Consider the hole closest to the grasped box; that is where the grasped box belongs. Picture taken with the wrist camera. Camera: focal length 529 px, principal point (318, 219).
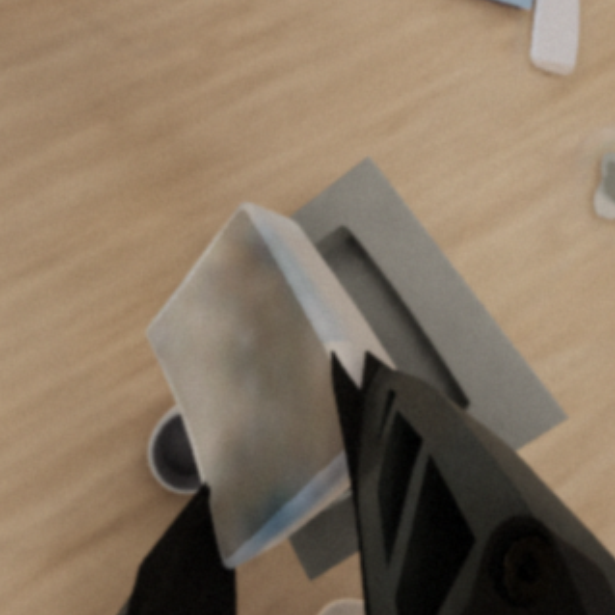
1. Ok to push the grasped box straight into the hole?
No. Tilt the grasped box's rear end 5.1 degrees down in the image and 14.8 degrees towards the camera, pivoting on its leading end. Roll it 3.4 degrees clockwise, as seen from its rear end. Shift the grasped box 5 mm towards the camera. Then slide it straight in.
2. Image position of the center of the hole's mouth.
(334, 359)
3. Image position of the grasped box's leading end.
(289, 369)
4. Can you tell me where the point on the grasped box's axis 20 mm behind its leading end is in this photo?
(235, 370)
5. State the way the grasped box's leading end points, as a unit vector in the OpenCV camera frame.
[0.57, 0.21, 0.80]
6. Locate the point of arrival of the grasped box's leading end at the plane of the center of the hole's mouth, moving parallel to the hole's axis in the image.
(319, 363)
